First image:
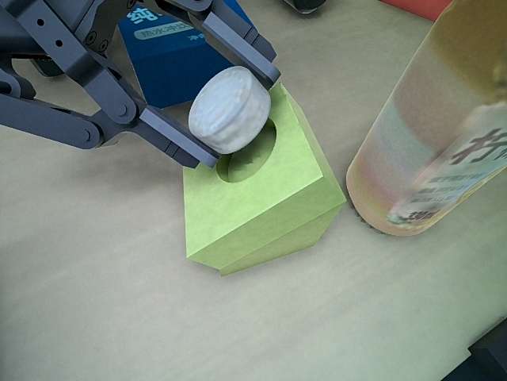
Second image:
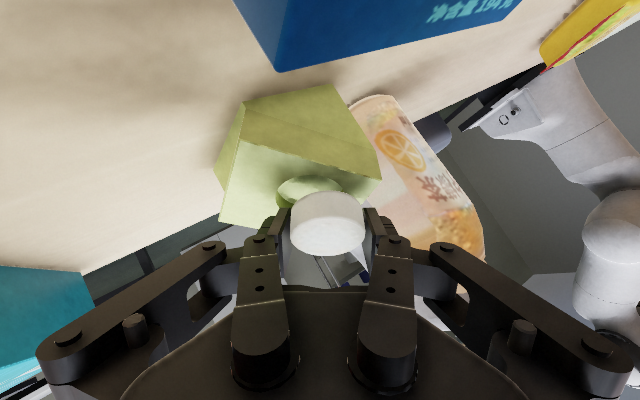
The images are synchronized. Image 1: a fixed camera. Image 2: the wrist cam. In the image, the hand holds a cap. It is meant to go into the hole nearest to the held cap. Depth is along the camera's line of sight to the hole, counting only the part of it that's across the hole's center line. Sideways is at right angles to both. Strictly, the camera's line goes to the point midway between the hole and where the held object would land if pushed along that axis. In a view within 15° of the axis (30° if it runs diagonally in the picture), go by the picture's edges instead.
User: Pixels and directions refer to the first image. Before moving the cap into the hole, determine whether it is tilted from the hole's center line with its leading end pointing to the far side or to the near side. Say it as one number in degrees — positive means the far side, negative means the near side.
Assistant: 0.5
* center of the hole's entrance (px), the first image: (244, 148)
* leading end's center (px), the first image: (239, 120)
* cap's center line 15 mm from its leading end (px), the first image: (218, 101)
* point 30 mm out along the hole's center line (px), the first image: (202, 113)
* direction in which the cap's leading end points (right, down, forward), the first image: [0.59, 0.42, 0.69]
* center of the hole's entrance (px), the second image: (310, 199)
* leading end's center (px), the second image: (326, 212)
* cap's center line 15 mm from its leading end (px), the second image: (327, 236)
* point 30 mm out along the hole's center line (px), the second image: (310, 244)
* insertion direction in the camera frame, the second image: [-0.03, -0.78, 0.63]
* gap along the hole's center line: 11.6 mm
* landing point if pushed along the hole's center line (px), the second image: (325, 196)
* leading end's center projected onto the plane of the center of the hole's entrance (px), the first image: (253, 133)
